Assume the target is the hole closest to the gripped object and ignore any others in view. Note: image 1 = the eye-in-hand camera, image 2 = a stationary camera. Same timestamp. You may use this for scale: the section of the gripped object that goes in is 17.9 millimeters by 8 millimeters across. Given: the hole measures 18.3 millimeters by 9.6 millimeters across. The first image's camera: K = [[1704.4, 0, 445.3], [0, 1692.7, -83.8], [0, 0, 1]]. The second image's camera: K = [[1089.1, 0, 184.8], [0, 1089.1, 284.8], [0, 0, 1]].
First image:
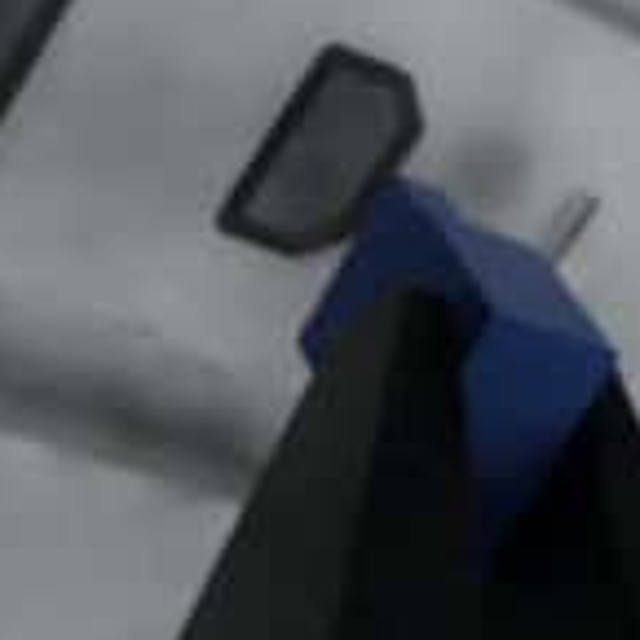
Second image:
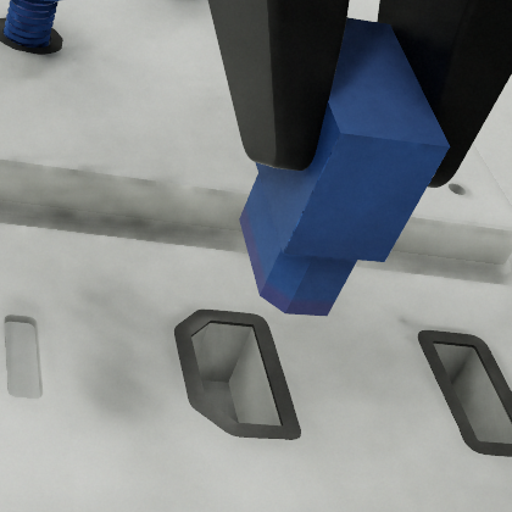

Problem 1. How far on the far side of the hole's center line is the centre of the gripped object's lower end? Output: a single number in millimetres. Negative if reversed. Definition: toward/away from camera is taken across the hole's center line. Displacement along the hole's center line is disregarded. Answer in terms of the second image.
0

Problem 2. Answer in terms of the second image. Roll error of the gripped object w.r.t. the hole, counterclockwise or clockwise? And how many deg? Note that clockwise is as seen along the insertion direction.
0°

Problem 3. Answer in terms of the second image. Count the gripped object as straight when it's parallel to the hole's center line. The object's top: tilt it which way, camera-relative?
Away from the camera.
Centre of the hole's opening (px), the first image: [329, 159]
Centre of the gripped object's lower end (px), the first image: [380, 269]
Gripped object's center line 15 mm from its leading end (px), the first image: [436, 361]
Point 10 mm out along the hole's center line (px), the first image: [352, 213]
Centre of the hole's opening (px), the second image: [233, 370]
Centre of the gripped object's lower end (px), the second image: [279, 259]
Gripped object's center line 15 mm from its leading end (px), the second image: [324, 164]
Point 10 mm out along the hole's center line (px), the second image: [257, 314]
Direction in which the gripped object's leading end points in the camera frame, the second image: [-0.27, 0.68, 0.68]
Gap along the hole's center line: 19 mm
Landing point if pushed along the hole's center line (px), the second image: [230, 371]
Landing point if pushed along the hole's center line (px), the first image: [334, 158]

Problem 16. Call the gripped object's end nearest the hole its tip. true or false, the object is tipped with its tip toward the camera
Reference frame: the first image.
false

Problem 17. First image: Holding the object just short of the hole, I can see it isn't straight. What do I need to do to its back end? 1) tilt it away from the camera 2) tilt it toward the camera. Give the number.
1
